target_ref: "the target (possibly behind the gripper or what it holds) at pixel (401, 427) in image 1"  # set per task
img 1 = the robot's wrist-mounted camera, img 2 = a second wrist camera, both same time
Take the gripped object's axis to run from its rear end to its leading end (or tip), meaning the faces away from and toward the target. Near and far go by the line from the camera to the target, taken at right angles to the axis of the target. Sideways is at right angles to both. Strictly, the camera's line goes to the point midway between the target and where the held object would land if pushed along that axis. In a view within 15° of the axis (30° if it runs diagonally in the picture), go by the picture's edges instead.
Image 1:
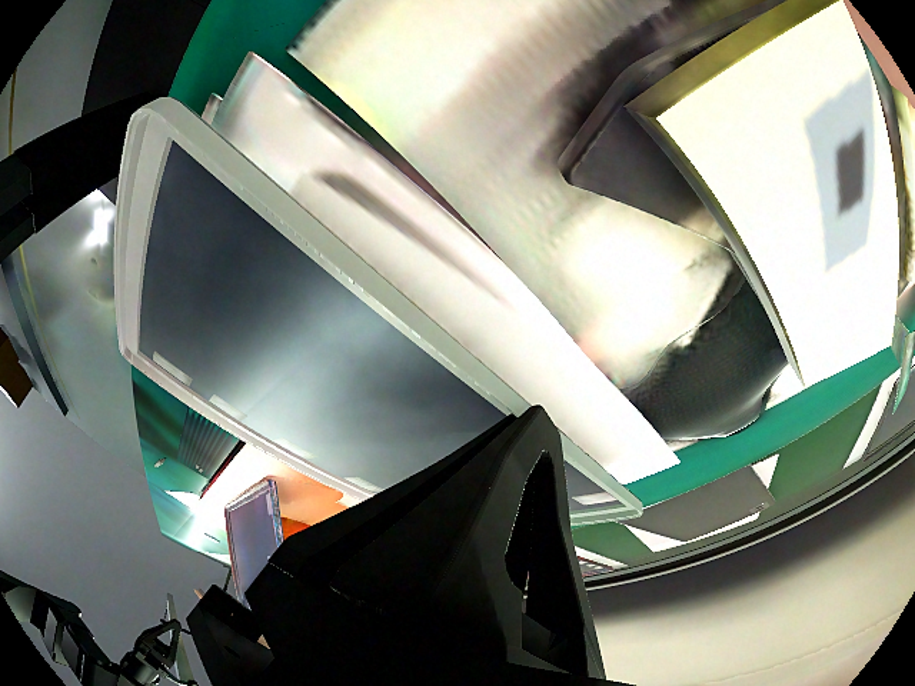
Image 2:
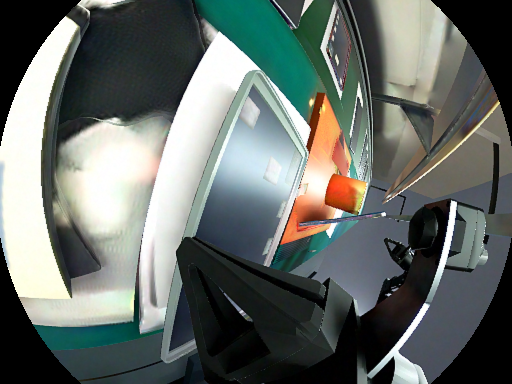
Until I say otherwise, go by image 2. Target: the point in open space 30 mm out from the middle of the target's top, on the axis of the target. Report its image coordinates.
[262, 227]
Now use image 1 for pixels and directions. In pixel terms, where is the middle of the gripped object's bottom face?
[371, 442]
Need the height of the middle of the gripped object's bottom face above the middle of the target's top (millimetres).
22.4
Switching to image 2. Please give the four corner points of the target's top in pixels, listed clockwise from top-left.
[216, 29], [311, 129], [254, 291], [140, 335]
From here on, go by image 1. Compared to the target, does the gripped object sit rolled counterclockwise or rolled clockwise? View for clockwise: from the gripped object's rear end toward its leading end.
Clockwise
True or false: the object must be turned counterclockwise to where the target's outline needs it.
True
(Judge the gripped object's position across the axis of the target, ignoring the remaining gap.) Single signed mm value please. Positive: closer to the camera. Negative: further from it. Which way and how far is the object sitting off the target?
17.5
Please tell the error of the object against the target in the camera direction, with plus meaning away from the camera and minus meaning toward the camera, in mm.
-17.5 mm
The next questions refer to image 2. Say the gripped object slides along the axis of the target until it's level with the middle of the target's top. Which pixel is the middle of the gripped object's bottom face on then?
[229, 232]
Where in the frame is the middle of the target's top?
[240, 216]
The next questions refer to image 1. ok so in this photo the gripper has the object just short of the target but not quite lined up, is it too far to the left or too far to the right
too far to the left
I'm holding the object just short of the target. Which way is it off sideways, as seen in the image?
Left.
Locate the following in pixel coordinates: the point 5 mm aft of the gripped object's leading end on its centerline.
[368, 451]
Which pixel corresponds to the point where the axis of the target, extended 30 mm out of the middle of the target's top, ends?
[390, 477]
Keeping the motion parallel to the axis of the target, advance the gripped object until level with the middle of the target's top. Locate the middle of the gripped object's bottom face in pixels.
[382, 403]
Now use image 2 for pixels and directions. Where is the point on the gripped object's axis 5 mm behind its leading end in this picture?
[249, 244]
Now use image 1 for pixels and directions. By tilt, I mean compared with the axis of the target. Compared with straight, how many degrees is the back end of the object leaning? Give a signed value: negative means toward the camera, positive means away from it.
+7.2°
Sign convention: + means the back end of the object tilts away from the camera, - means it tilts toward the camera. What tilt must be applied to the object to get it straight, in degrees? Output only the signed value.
-7.2
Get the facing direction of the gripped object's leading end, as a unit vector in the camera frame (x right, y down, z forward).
[0.17, -0.75, 0.63]
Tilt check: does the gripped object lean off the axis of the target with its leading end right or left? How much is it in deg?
2.6° right
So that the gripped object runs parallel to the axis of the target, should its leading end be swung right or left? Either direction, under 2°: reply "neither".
Left
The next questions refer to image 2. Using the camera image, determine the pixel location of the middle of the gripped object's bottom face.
[245, 242]
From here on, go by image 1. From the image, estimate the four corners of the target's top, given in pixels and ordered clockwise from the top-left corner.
[242, 47], [684, 460], [460, 529], [149, 362]
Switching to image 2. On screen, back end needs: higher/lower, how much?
Lower, 3.6°
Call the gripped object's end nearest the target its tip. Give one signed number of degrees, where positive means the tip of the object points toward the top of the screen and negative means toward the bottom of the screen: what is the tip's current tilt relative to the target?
-3.6
